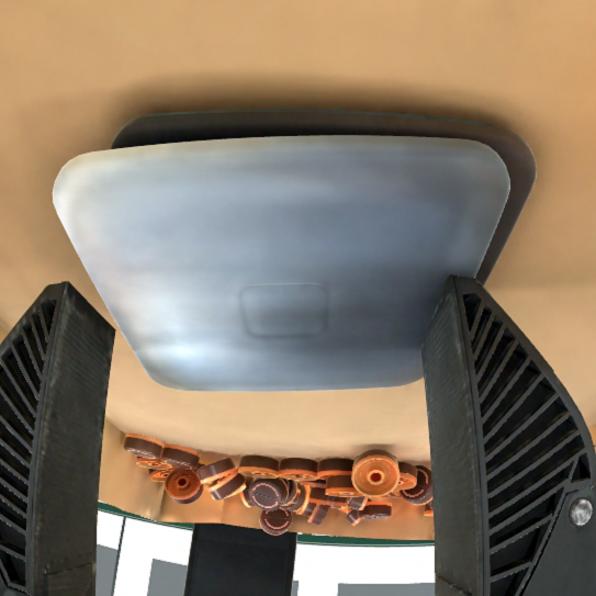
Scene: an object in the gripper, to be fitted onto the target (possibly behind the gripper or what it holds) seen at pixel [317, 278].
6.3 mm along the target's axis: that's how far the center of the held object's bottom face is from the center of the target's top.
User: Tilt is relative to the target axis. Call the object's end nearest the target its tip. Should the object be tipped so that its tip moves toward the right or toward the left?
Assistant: Its tip should move toward the right.
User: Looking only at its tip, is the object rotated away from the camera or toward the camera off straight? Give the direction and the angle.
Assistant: Away from the camera, 4°
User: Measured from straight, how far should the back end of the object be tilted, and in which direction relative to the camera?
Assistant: 4°, away from the camera
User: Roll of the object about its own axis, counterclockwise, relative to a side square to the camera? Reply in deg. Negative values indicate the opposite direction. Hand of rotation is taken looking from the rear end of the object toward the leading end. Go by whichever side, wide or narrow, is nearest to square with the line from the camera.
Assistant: 2
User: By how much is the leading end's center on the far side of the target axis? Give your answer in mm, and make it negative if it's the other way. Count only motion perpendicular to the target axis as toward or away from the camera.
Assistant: -0.2
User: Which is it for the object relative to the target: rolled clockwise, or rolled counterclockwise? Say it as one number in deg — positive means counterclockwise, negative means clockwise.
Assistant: 0
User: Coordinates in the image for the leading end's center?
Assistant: x=284, y=300
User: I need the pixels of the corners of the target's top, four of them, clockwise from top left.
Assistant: x=92, y=130, x=555, y=151, x=441, y=362, x=186, y=346
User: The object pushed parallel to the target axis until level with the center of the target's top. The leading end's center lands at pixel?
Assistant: x=287, y=275
